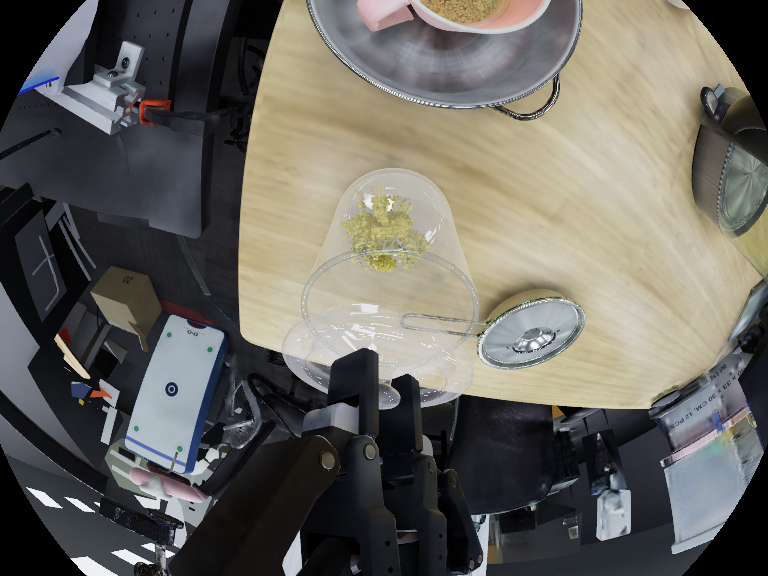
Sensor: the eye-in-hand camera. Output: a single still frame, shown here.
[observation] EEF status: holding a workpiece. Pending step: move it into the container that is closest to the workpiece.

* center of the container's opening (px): x=389, y=321
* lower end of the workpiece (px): x=380, y=346
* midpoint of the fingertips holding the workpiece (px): x=376, y=371
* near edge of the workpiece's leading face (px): x=381, y=302
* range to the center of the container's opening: 13.7 cm
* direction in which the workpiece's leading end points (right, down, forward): [0.14, -0.76, 0.64]
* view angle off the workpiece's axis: 62 deg
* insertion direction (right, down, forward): [0.05, -0.69, 0.72]
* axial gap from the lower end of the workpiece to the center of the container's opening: 0.0077 m
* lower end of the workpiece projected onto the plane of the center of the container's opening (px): x=381, y=333
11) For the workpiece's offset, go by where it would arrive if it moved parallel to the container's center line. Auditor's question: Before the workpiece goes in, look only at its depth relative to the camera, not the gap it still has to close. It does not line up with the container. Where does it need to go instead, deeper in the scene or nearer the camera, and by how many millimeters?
Nearer the camera, 9.6 mm
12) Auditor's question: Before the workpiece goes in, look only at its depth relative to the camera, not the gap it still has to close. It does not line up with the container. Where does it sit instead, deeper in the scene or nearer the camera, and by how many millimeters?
Deeper in the scene, 9.6 mm
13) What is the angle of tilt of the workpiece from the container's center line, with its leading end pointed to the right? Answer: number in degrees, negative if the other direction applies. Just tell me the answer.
5
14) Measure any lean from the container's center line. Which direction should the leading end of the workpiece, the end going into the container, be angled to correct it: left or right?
left
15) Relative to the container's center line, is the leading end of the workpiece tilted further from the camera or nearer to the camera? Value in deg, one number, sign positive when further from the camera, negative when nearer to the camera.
-6
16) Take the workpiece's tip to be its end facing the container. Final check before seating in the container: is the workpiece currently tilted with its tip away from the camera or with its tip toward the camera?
It is tilted with its tip 6° toward the camera.
